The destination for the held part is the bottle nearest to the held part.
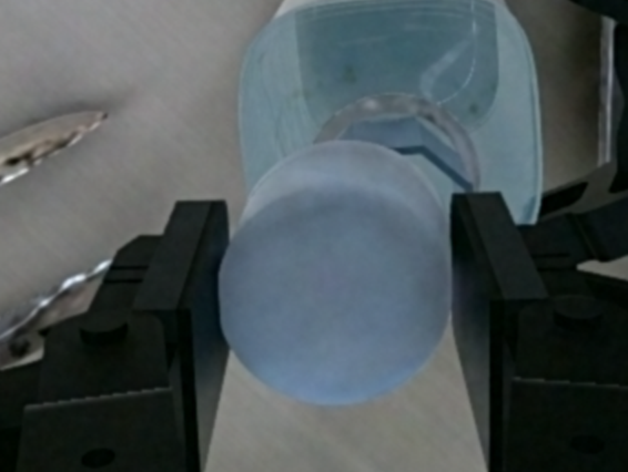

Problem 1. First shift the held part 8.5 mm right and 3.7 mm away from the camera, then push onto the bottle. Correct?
Yes. It's already straight, so go ahead.
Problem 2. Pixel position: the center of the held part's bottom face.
[344, 241]
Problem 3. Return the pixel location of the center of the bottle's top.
[396, 223]
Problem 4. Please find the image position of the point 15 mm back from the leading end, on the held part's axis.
[346, 284]
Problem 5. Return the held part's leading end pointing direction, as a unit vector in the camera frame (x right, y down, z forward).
[-0.01, -0.22, 0.97]
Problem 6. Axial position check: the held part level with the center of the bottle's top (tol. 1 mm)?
No
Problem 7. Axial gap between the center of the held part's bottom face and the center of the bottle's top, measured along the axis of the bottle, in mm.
12.6 mm
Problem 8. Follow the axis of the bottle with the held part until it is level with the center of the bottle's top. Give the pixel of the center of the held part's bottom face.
[341, 211]
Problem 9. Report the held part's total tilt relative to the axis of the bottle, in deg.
2
